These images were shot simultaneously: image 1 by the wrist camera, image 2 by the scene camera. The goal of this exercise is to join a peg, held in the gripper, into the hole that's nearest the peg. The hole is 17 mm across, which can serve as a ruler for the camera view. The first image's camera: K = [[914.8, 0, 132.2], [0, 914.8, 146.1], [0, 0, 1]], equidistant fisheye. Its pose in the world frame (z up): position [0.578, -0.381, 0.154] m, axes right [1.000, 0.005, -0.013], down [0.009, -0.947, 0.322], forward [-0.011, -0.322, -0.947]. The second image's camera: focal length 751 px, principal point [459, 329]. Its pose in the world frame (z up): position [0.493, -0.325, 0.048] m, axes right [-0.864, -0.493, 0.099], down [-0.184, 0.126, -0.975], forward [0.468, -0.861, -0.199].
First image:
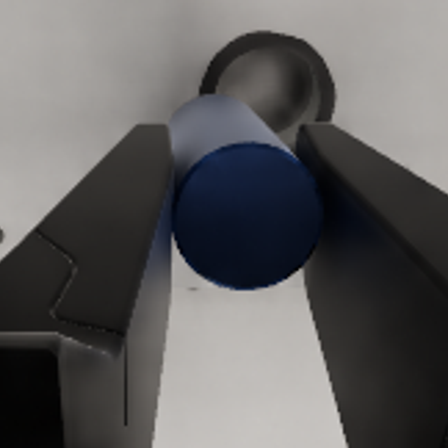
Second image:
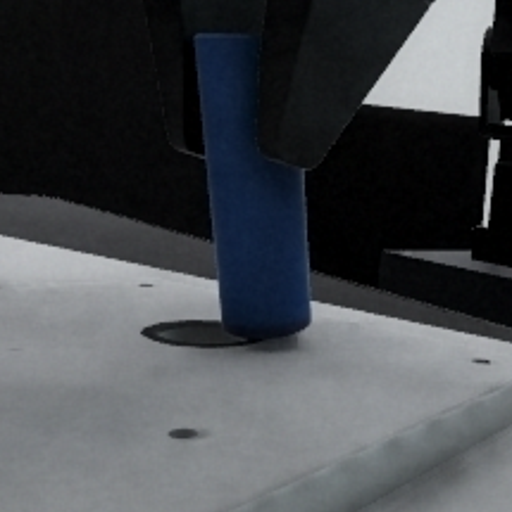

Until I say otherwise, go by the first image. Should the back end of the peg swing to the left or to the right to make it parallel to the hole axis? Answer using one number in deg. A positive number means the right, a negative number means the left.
-3
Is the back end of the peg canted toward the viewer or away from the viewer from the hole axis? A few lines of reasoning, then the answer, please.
Leading end at [213, 144]
50 mm back along its center line: [248, 216]
If it were straight, that would be at [246, 293]
The difference has a component of 69.1 px toward the viewer
At about 8.5 px/mm, that's 69.1 / 8.5 = 8.1 mm
Its back end leans asin(8.1 / 50) = 9° that way, so its leading end points away from the viewer
Answer: toward
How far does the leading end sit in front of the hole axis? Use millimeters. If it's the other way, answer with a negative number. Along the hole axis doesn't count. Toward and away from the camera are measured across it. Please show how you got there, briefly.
The first image: leading end at [213, 144], hole at [268, 100]
The second image: leading end at [267, 324], hole at [206, 332]
Let g be the gap along the axis, d the offset away from the first image's camera, and s the offset to the right in the first image
s ≈ -10.3 mm
In the first image it looks 2.6 mm out along the axis: 0.3 g + 0.95 d + 0.11 s = 2.6
In the second image it looks 1.7 mm out along the axis: 0.97 g + 0.2 d + 0.1 s = 1.7
Solving: g = 2.1 mm, d = 3.3 mm
Answer: -3.3
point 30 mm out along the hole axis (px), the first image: [298, 164]
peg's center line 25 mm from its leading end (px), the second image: [257, 189]
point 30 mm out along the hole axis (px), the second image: [211, 166]
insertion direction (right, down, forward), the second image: [-0.10, 0.97, 0.20]
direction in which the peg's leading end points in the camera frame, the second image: [-0.02, 0.94, 0.35]
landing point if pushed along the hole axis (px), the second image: [267, 336]
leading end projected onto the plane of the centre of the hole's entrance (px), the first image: [212, 139]
